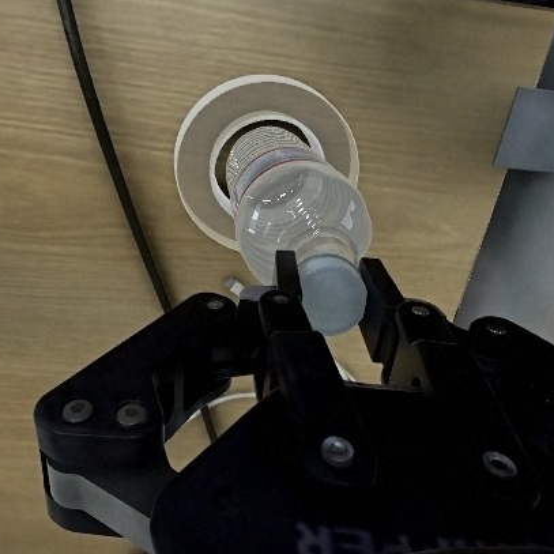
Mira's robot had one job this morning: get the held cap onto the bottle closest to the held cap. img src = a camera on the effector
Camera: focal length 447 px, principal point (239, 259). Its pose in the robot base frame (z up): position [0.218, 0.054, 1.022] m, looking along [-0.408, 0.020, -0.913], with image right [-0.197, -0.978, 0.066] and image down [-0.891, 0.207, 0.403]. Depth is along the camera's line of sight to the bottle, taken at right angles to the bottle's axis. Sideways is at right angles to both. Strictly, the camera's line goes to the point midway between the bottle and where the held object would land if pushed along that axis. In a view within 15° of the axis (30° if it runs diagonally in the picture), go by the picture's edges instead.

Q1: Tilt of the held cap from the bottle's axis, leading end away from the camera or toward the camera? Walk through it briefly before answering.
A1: Leading end at (324, 290)
10 mm back along its center line: (328, 300)
If it were straight, that would be at (331, 304)
The difference has a component of 4.4 px toward the camera
At about 2.44 px/mm, that's 4.4 / 2.44 = 1.8 mm
Its rear end leans asin(1.8 / 10) = 10° that way, so its leading end points away from the camera
Answer: away
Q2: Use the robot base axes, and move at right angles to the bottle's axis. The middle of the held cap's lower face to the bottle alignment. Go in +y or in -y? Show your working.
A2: Move right ≈ 3.9 mm, along [0.31, -0.95, 0.00]
Move away from the camera ≈ -2.4 mm, along [-0.95, -0.31, 0.00]
y: 3.9 × -0.95 + -2.4 × -0.31 = -3.0 mm
Answer: -y
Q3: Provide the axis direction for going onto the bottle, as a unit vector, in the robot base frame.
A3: [0.00, 0.00, -1.00]
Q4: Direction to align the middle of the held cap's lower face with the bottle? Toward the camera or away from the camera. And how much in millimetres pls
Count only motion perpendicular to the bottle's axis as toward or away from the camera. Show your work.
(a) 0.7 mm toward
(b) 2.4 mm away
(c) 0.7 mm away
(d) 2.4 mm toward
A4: Leading end at (324, 290), bottle at (327, 274)
Gap along the axis ≈ 5.5 mm
Pushed straight on, it lands at (320, 284)
Its miss has a component of 5.5 px away from the camera
Scale that way ≈ 2.3 px/mm
Offset = 5.5 / 2.3 = 2.4 mm
Answer: d
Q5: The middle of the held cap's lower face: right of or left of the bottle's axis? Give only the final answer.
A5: left
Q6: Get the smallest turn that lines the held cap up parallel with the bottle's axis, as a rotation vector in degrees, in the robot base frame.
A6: [3, -10, 0]
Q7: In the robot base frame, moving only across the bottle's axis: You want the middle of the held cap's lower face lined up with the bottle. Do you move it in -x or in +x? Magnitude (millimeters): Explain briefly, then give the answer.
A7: Move right ≈ 3.9 mm, along [0.31, -0.95, 0.00]
Move away from the camera ≈ -2.4 mm, along [-0.95, -0.31, 0.00]
x: 3.9 × 0.31 + -2.4 × -0.95 = 3.5 mm
Answer: +x, 3.5 mm
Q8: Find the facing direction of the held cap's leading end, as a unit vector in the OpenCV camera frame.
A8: [0.03, -0.26, 0.97]
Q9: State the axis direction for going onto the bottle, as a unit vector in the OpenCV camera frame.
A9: [-0.07, -0.40, 0.91]
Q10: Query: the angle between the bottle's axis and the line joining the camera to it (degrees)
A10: 30°
